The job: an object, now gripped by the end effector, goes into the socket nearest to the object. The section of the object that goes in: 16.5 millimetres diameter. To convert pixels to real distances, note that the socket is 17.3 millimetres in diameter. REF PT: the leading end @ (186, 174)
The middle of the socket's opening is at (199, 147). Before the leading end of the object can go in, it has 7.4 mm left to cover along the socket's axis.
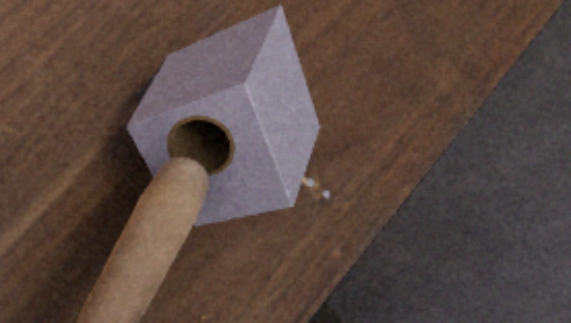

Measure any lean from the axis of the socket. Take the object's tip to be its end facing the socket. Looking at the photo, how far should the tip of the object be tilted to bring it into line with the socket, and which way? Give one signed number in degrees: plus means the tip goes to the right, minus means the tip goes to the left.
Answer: -2°

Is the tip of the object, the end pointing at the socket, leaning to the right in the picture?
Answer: Yes

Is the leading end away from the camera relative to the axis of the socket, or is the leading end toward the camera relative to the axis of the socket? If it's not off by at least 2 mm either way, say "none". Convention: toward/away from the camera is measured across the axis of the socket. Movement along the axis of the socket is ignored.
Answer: away

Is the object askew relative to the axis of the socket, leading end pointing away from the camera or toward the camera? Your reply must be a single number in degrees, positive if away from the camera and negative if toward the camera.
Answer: 0

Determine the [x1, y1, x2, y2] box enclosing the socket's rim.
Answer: [170, 119, 230, 172]

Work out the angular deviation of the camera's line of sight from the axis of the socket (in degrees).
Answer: 38°

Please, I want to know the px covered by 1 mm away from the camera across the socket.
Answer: 3.0

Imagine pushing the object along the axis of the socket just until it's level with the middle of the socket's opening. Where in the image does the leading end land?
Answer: (194, 158)

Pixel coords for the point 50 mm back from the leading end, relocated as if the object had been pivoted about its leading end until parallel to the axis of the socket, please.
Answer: (126, 300)
